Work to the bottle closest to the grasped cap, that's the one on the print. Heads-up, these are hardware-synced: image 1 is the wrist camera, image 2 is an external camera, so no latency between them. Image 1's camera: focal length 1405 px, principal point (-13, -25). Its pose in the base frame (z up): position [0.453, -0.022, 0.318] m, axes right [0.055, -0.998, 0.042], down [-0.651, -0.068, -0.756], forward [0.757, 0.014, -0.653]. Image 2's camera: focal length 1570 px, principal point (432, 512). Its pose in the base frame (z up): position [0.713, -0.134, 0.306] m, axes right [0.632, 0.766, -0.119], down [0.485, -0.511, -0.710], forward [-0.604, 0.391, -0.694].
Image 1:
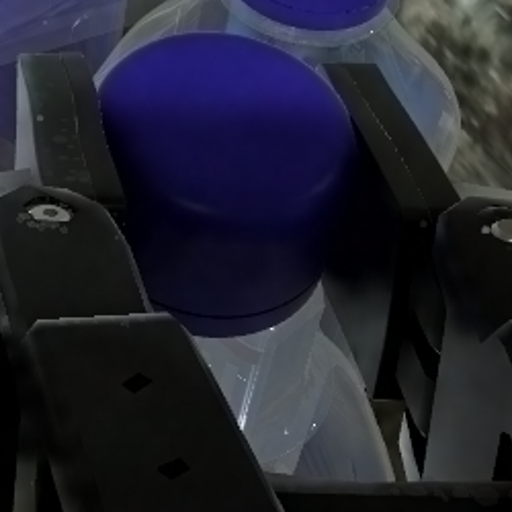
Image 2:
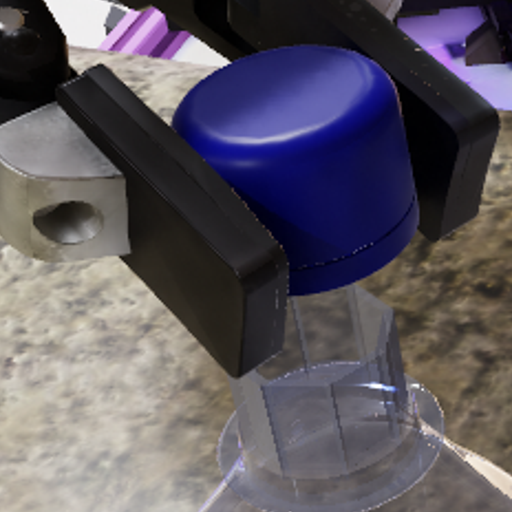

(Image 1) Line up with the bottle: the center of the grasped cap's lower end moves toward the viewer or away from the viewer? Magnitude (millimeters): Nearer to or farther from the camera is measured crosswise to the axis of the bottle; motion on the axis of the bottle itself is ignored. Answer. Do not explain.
Away, 5.3 mm

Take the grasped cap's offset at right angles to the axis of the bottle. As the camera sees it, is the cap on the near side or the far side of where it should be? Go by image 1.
the near side

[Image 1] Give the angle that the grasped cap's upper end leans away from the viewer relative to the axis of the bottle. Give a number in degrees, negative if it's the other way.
-1
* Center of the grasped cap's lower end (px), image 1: (198, 231)
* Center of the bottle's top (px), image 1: (231, 268)
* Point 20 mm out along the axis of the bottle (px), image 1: (258, 159)
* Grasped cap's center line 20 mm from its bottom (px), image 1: (227, 116)
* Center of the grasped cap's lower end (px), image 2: (311, 231)
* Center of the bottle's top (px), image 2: (307, 332)
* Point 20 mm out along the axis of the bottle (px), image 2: (280, 207)
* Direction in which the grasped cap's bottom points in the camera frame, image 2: [0.15, 0.71, 0.68]
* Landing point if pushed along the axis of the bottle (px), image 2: (325, 300)
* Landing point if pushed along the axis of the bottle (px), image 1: (185, 290)
